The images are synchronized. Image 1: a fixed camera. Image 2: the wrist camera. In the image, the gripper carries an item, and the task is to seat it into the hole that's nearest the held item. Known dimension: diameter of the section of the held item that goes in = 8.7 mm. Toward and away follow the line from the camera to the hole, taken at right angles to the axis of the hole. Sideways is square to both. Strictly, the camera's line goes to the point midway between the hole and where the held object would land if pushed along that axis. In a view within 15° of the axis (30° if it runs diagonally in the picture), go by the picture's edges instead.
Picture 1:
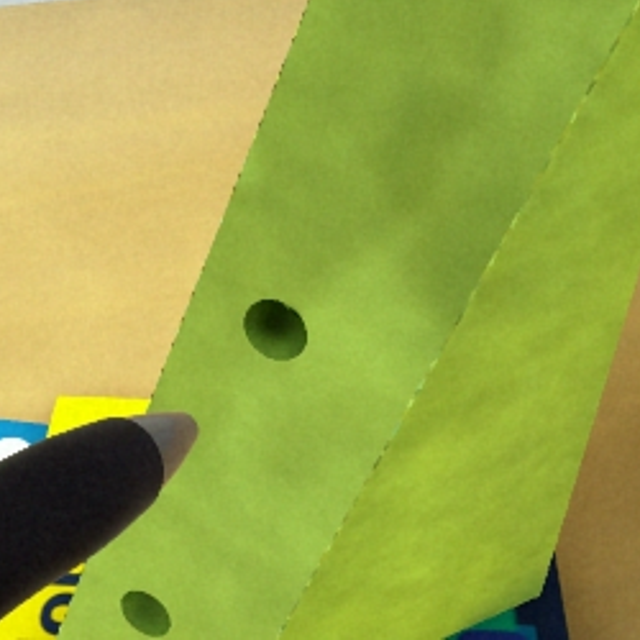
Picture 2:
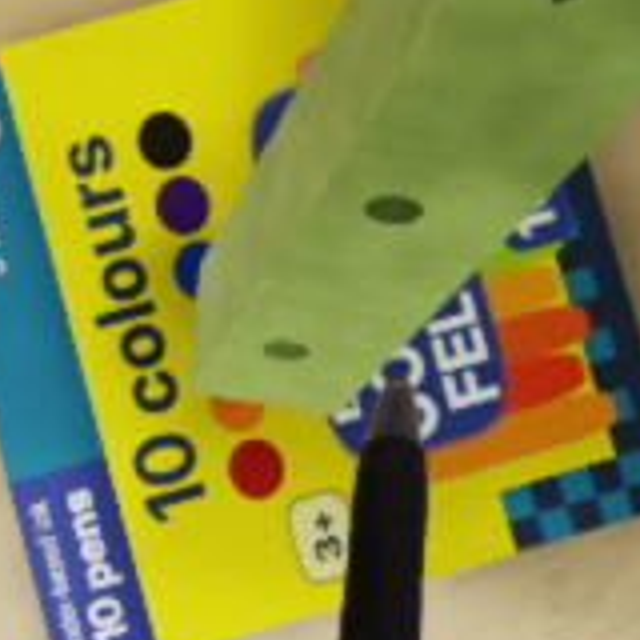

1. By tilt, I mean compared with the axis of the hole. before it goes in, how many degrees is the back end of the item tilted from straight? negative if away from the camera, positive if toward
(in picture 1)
+15°

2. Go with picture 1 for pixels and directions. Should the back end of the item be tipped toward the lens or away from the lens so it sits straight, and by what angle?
Away from the lens, 15°

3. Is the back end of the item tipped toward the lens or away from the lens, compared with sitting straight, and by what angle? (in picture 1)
Toward the lens, 15°

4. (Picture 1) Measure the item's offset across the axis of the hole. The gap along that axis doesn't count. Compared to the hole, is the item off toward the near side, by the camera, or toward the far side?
Toward the near side, 5.9 mm.

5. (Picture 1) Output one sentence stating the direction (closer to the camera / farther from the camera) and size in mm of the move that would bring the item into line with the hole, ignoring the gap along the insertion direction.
Move it 5.9 mm farther from the camera.

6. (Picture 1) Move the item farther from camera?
Yes

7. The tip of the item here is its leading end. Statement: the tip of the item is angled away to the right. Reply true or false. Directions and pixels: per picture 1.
true
